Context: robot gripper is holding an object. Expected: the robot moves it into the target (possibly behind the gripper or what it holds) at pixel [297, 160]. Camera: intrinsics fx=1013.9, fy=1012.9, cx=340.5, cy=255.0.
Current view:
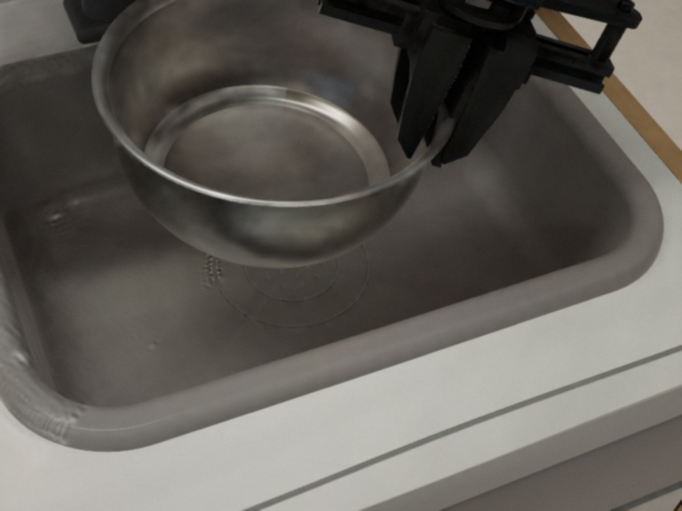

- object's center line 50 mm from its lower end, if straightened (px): (270, 71)
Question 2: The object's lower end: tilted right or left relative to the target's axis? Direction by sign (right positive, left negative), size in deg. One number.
-3.9
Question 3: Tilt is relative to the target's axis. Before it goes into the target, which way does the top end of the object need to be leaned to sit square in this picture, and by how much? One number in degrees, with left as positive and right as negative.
3.9°
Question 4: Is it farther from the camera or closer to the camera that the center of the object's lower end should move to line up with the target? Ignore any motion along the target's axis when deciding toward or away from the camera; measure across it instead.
farther
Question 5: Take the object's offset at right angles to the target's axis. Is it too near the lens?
Yes
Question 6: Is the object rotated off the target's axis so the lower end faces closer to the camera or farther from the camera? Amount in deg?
farther, 0.7°
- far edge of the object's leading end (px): (271, 100)
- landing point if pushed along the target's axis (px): (267, 184)
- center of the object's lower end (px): (267, 177)
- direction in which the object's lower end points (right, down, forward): [-0.14, 0.62, 0.77]
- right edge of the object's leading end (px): (379, 188)
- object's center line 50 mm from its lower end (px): (280, 73)
